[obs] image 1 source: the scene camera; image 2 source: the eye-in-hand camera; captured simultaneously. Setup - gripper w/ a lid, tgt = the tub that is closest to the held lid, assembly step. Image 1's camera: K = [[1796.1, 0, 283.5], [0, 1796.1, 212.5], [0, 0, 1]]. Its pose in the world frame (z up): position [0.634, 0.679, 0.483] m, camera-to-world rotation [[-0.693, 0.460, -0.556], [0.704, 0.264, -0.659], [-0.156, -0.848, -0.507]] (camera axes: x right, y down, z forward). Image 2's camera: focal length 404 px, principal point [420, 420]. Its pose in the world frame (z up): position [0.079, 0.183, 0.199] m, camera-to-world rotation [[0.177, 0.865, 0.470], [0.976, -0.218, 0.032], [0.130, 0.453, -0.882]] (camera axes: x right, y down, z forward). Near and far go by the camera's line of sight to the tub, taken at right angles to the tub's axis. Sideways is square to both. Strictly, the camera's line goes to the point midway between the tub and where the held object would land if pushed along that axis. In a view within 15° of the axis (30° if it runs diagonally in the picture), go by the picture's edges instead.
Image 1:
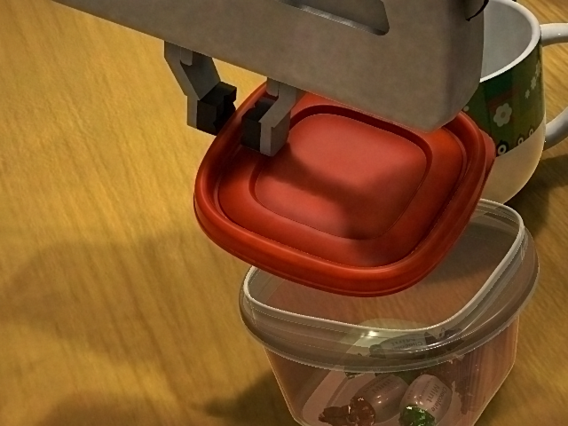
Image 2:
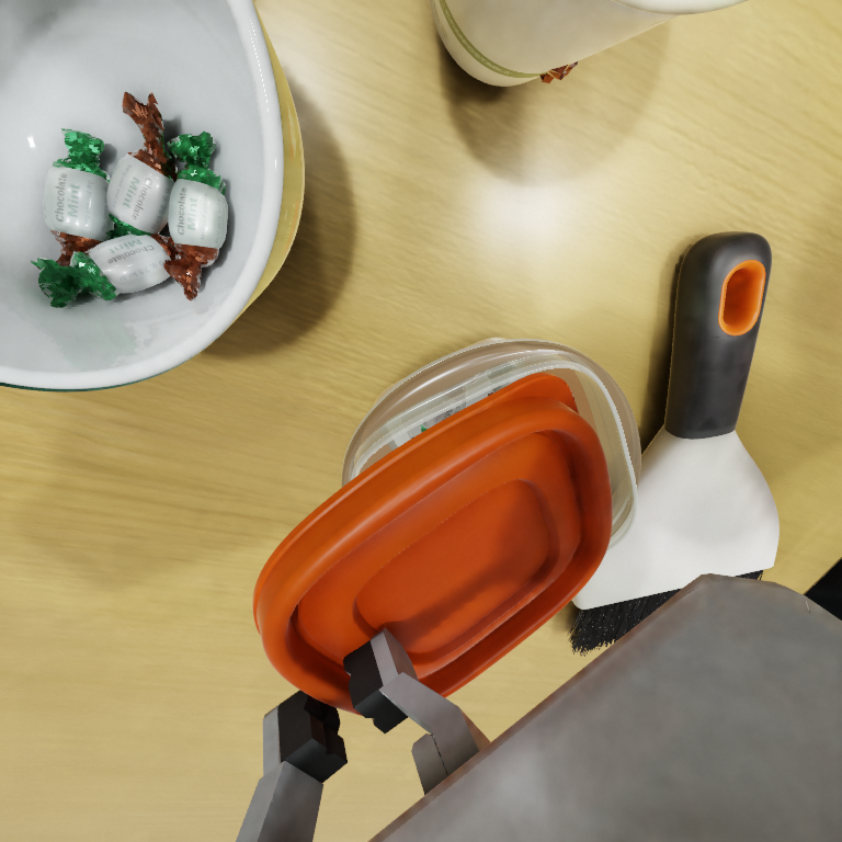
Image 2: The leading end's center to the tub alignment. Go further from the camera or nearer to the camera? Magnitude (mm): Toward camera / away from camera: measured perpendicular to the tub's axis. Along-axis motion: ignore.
10.7 mm further
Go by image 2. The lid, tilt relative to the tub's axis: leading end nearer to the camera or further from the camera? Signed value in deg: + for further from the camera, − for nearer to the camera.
-11
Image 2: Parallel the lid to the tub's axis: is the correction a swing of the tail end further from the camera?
no
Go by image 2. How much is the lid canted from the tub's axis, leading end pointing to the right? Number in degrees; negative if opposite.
-16
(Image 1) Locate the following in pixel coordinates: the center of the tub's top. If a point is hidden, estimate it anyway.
[384, 253]
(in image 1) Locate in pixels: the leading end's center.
[347, 181]
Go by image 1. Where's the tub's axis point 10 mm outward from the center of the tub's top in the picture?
[381, 233]
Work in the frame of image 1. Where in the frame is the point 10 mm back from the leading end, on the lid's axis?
[347, 165]
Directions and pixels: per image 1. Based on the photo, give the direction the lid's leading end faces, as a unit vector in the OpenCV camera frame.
[0.03, 0.66, 0.75]
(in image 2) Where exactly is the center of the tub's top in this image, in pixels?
[505, 508]
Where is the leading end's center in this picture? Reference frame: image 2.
[460, 556]
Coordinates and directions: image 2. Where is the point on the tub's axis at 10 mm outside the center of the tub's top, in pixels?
[514, 525]
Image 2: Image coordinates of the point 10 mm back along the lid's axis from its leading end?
[476, 579]
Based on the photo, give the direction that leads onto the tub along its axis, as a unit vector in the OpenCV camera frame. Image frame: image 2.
[-0.13, -0.45, 0.88]
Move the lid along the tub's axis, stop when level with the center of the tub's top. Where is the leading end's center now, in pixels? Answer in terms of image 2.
[446, 508]
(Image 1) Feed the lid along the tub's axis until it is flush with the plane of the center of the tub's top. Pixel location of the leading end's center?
[355, 230]
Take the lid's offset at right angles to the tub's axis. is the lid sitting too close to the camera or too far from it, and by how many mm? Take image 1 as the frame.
too far from the camera, 21.5 mm
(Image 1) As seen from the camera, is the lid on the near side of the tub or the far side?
far
